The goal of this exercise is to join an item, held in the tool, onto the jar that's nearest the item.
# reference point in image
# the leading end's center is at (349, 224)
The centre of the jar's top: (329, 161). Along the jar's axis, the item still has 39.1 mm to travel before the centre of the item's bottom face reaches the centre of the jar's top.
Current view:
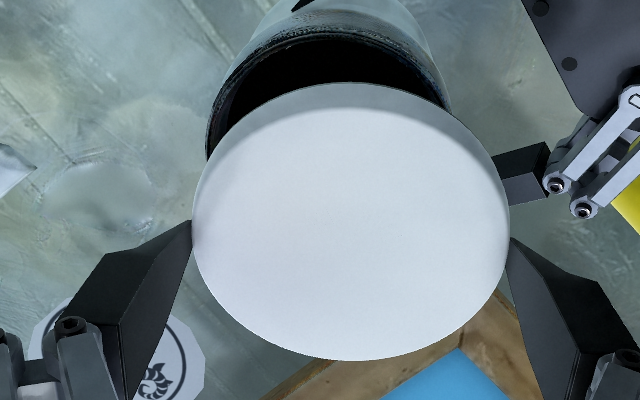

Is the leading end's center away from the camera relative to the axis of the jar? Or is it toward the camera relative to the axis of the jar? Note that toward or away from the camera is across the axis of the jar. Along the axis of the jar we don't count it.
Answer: away
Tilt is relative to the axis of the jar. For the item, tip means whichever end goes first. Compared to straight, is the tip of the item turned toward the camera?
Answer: Yes
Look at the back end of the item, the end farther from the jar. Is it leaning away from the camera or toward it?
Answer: Away
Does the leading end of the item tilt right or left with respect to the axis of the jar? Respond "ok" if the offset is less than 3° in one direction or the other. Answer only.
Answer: ok
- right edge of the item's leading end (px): (502, 234)
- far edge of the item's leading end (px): (341, 335)
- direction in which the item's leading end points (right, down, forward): [0.06, -0.54, 0.84]
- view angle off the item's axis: 35.1°
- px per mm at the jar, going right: 3.0
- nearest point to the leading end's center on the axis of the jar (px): (324, 210)
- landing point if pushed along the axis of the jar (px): (350, 173)
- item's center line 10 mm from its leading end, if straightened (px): (348, 241)
